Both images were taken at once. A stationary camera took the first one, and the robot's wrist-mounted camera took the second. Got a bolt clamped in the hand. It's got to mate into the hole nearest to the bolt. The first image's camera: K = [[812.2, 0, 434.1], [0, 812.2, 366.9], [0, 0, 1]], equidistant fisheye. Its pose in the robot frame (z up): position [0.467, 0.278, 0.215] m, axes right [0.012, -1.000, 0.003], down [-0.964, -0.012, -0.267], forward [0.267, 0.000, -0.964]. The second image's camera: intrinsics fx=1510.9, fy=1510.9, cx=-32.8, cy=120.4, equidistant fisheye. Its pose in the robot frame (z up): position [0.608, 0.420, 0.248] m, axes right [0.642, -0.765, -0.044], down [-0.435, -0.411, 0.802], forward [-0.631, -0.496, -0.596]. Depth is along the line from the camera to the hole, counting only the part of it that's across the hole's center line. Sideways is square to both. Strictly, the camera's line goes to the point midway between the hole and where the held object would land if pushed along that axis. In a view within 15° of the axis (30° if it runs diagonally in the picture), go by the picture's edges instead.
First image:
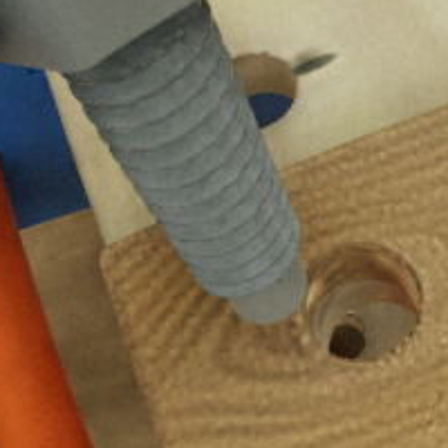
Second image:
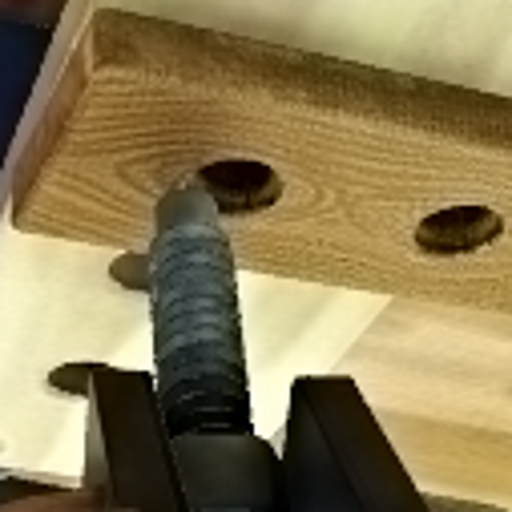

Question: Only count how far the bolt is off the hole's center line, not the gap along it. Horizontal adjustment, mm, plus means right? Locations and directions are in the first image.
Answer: 8.5 mm
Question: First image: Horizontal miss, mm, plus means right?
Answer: -8.5 mm
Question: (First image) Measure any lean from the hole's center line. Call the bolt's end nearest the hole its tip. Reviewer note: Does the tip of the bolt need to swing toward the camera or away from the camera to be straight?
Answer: The tip needs to swing 10° away from the camera.
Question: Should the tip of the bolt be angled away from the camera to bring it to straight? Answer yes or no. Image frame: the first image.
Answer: yes
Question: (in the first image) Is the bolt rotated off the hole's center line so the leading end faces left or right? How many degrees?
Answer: right, 2°
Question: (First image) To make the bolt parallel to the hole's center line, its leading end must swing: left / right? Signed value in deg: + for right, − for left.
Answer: -2
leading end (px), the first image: [269, 290]
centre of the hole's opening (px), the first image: [359, 301]
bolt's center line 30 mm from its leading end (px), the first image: [164, 96]
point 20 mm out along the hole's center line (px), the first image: [340, 222]
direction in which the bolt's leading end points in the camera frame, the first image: [0.09, 0.40, 0.91]
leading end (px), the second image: [185, 207]
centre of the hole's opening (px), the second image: [233, 189]
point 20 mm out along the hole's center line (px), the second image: [241, 316]
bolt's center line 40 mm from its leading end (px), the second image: [208, 459]
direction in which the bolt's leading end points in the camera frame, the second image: [0.03, -0.69, 0.73]
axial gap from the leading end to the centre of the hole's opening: 6.3 mm
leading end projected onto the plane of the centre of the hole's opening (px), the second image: [183, 167]
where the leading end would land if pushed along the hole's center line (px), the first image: [280, 311]
